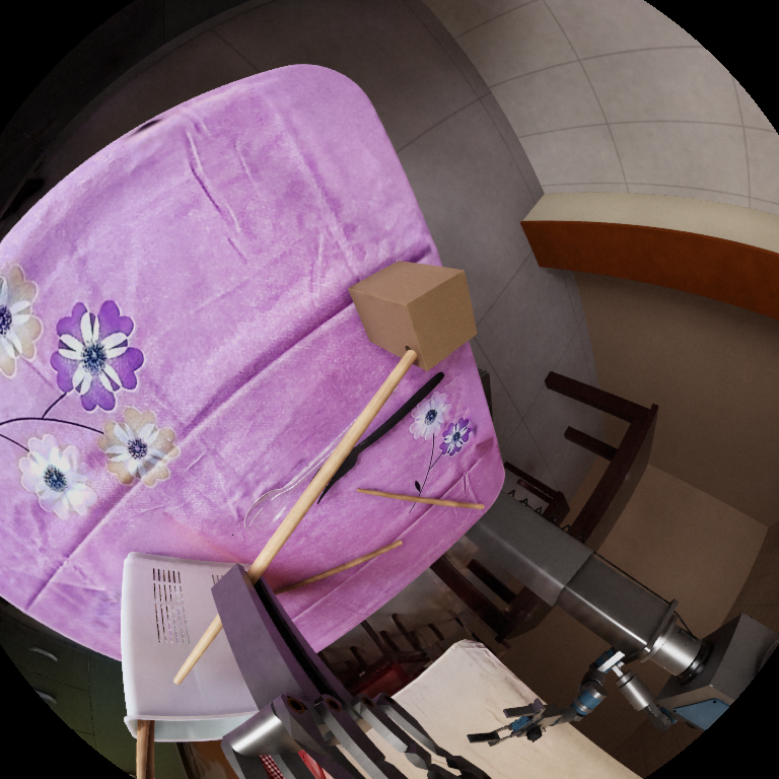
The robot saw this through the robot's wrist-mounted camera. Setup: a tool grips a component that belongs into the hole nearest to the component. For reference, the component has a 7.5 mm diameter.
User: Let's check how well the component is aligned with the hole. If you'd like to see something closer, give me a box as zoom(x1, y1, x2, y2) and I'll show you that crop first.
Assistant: zoom(340, 310, 450, 420)
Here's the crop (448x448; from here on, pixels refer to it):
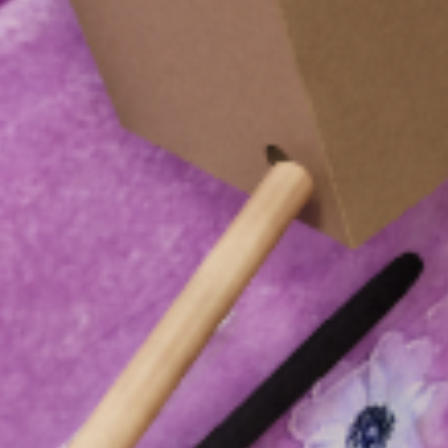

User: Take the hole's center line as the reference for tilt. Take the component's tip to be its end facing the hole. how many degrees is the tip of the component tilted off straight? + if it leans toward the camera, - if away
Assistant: -16°

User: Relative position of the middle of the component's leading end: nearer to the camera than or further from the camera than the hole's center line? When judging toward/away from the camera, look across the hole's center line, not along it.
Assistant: nearer

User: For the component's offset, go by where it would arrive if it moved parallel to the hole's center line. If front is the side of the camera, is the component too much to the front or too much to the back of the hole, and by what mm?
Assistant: Too much to the front, 4.3 mm.

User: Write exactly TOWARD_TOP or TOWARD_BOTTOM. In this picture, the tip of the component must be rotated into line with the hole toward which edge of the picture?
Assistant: TOWARD_BOTTOM

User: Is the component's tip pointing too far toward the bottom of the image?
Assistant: No

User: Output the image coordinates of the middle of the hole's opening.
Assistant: [281, 165]

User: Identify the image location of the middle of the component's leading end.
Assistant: [294, 177]

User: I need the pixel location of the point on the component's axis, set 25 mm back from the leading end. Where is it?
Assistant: [220, 281]

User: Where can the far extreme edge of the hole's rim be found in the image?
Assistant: [273, 171]

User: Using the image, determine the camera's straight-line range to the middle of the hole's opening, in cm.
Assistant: 21.9 cm

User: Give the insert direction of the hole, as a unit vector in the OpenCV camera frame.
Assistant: [0.77, -0.57, 0.29]

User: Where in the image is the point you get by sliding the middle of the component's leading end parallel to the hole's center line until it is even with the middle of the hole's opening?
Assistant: [300, 173]
